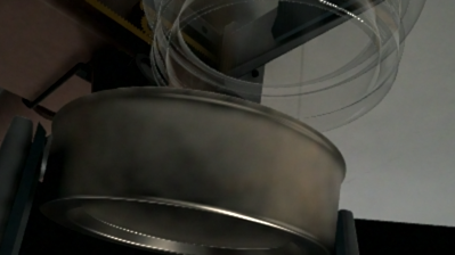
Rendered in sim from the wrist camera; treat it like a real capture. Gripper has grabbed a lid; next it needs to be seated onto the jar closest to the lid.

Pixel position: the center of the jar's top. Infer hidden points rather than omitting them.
(265, 85)
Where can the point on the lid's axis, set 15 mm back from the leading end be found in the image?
(187, 219)
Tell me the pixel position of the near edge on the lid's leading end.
(191, 86)
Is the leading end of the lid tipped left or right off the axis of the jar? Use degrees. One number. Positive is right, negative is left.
0
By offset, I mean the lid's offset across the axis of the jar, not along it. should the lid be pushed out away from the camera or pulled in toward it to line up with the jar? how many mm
pulled in toward the camera, 7 mm
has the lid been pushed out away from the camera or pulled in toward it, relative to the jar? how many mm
pushed out away from the camera, 7 mm
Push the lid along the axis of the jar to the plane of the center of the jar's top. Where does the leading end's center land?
(208, 93)
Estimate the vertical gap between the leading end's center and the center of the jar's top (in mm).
22
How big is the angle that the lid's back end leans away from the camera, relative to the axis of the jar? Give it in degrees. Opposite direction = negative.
1
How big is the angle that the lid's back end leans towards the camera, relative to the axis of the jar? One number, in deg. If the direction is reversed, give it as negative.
-1
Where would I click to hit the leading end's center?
(196, 164)
